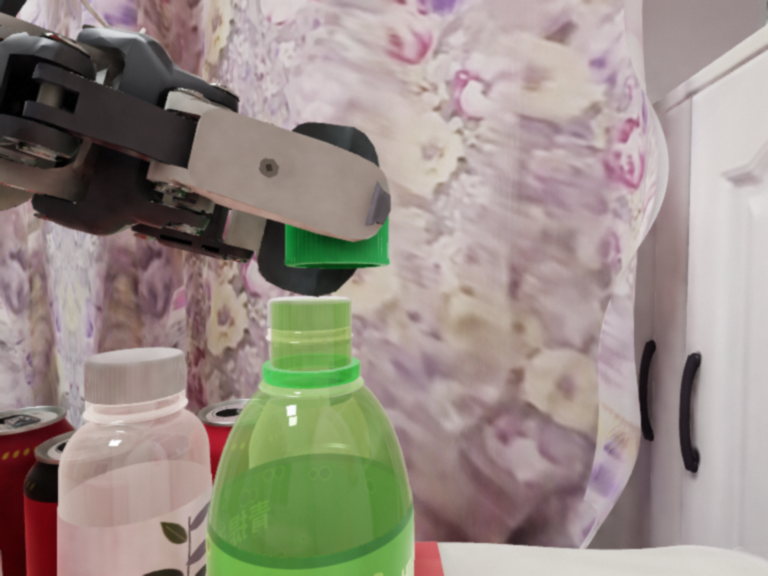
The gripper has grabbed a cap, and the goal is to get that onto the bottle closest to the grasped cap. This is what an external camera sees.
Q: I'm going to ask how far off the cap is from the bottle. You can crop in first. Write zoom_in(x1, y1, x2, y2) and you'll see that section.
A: zoom_in(210, 190, 480, 460)
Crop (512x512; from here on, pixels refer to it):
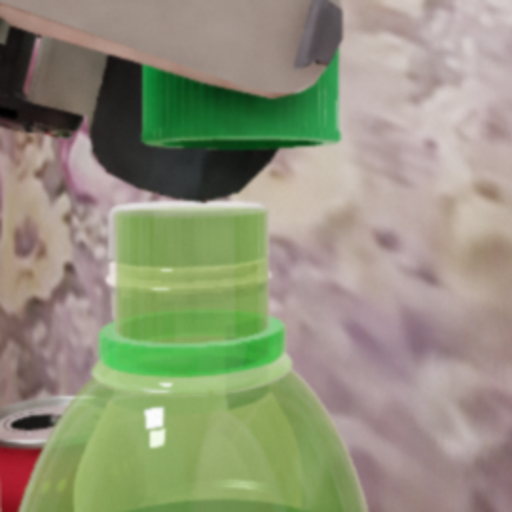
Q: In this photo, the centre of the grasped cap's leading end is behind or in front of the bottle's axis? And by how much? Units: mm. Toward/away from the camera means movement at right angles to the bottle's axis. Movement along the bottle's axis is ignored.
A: 6.4 mm in front
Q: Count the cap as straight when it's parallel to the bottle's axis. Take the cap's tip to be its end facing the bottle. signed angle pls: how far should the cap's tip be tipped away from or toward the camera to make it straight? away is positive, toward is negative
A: +2.9°
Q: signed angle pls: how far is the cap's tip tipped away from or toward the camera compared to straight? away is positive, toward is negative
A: -2.9°
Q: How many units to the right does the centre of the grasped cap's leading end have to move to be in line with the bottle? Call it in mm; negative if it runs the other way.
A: -8.2
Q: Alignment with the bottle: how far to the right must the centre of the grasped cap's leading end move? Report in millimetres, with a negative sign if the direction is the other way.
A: -8.2
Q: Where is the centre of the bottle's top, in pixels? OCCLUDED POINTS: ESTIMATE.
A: (193, 326)
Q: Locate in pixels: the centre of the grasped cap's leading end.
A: (242, 143)
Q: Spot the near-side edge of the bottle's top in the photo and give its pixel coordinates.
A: (190, 347)
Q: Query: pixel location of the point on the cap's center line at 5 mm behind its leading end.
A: (242, 112)
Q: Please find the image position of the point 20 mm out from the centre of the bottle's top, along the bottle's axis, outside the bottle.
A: (192, 207)
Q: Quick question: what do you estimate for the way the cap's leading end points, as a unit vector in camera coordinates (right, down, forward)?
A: [0.01, 1.00, -0.01]
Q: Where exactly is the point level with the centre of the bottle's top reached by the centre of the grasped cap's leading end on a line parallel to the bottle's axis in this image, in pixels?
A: (244, 332)
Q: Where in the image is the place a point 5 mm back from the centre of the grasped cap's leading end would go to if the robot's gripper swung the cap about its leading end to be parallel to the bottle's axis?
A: (242, 112)
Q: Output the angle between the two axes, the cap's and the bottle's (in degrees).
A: 2.9
